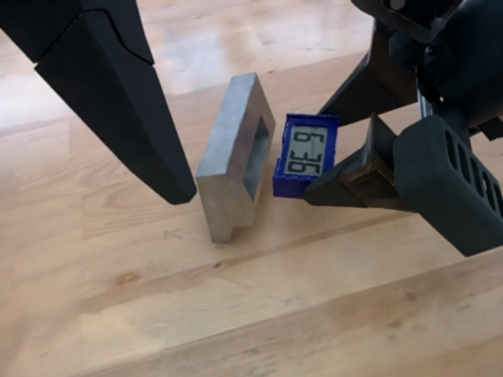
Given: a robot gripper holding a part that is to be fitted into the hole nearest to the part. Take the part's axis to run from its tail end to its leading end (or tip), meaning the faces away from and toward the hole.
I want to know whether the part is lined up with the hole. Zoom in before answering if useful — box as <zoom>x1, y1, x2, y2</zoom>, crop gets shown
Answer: <zoom>210, 70, 390, 250</zoom>
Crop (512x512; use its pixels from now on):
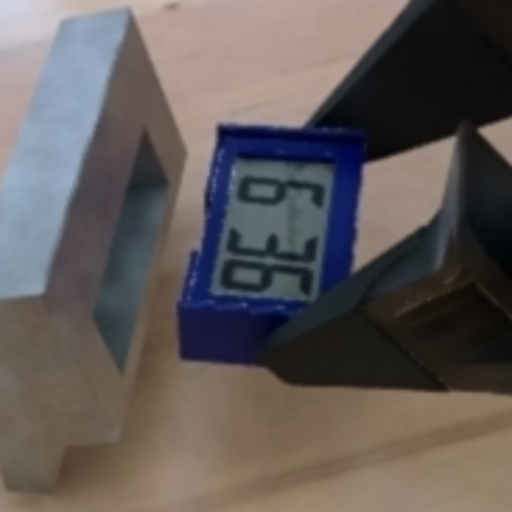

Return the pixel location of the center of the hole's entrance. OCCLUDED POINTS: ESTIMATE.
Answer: (134,245)

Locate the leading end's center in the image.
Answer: (198,235)

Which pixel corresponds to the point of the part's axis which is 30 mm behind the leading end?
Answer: (335,245)

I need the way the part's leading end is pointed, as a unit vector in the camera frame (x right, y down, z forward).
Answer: [-0.98, -0.08, 0.18]

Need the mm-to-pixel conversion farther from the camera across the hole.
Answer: 1.5

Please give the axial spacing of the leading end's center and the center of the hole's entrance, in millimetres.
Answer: 16 mm

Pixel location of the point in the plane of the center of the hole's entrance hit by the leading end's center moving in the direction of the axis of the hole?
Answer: (131,244)

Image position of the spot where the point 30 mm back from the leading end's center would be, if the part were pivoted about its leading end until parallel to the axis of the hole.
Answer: (331,218)

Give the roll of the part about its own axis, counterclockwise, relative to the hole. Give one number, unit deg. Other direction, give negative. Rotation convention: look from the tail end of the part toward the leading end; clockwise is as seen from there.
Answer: -1.0

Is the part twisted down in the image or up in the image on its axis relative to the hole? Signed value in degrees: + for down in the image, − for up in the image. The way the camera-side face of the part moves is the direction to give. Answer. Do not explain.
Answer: -1.0

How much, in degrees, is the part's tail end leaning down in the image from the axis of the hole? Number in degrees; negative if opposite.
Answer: 11.4

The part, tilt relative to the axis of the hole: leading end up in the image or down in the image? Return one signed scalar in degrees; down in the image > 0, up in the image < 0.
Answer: -11.4

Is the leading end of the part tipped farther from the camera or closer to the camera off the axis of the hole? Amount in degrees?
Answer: Closer, 10.1°
